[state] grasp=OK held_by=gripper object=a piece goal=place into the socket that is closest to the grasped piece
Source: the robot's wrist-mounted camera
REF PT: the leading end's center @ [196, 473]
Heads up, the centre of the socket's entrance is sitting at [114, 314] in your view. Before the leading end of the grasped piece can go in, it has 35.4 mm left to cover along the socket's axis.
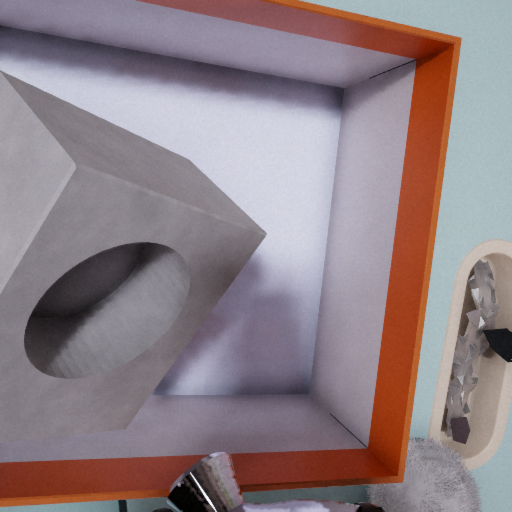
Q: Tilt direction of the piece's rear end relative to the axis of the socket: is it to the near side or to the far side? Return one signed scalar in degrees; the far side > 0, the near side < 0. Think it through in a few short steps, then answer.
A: If it were straight, the piece would be seen about 70° from end-on
It's seen about 75° from end-on
Its rear end leans 75 - 70 = 5° to the far side, so its leading end points to the near side
So: 5
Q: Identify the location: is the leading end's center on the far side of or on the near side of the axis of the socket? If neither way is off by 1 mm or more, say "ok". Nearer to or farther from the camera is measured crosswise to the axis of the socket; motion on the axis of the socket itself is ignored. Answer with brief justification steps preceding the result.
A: Leading end at [196, 473], socket at [114, 314]
Gap along the axis ≈ 35.4 mm
Pushed straight in, it lands at [105, 334]
Its miss has a component of 12.3 px to the far side
Scale that way ≈ 2.93 px/mm
Offset = 12.3 / 2.93 = 4.2 mm
So: Far side
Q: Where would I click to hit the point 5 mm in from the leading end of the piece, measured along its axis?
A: [212, 498]
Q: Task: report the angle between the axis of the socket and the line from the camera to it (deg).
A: 52°
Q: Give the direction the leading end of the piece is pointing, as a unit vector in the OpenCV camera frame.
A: [-0.60, -0.65, 0.47]
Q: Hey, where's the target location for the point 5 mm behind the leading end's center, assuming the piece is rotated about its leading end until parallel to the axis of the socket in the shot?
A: [212, 497]
